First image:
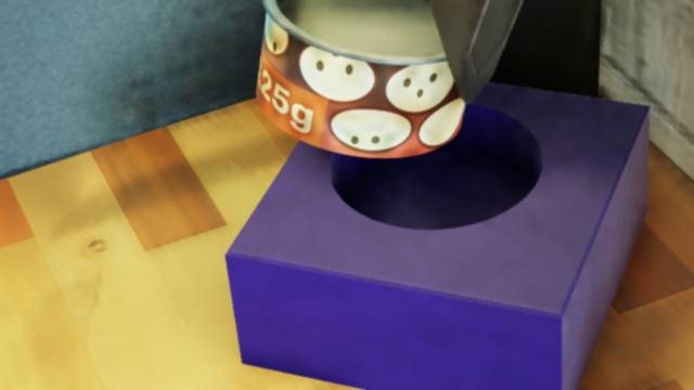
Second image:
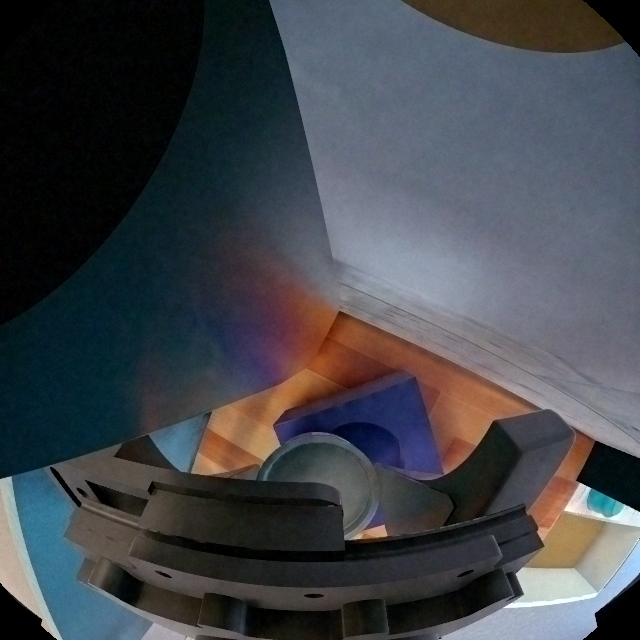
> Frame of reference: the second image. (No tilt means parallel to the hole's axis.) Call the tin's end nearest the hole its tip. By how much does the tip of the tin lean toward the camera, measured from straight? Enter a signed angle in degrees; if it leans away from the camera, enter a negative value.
-13°
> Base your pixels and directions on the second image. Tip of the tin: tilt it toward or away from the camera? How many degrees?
Toward, 13°
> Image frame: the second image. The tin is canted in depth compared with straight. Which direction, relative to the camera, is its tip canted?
Away from the camera
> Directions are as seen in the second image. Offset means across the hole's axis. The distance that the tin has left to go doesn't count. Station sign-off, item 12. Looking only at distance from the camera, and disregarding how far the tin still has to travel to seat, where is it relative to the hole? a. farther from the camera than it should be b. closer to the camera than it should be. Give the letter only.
a
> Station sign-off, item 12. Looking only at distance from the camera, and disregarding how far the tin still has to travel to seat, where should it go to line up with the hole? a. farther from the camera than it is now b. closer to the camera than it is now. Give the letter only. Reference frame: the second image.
b
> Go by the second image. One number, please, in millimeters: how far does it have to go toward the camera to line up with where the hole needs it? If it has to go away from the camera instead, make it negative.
+4.5 mm
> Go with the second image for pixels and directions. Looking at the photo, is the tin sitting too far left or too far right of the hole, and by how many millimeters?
Too far left, 25.4 mm
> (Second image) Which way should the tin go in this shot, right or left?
It should go right.
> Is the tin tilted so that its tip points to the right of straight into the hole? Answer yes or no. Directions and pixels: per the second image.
no
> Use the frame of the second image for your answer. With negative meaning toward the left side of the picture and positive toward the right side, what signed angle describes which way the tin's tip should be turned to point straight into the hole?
+5°
